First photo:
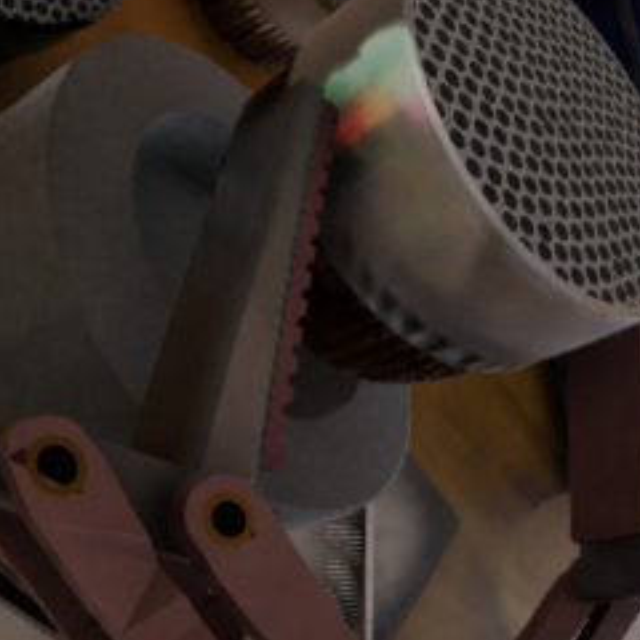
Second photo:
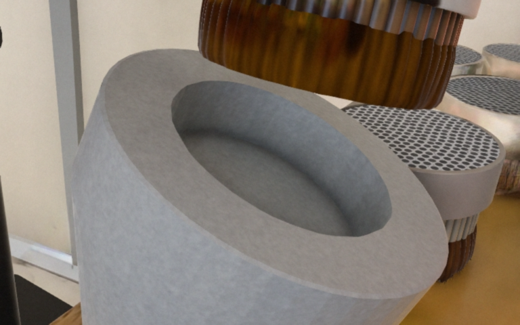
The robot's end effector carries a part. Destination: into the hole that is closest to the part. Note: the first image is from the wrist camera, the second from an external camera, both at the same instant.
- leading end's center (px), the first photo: [363, 224]
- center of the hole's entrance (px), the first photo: [259, 259]
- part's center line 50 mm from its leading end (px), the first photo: [536, 124]
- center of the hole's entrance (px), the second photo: [286, 149]
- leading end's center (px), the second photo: [316, 77]
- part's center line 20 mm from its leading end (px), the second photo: [332, 12]
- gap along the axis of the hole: 2.84 cm
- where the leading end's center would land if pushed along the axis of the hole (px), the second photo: [275, 148]
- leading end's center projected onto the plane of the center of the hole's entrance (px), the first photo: [267, 275]
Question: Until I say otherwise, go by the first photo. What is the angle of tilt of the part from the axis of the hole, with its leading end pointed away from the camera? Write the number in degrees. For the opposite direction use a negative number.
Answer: 20
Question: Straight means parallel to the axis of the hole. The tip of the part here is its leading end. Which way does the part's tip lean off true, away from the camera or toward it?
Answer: Away
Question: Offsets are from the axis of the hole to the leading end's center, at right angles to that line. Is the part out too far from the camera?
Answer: No
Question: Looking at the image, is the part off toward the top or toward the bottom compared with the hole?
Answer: It's off toward the bottom of the image.
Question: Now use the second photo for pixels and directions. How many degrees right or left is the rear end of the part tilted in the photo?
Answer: 16° left.
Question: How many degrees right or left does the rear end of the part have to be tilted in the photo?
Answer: 16° right.
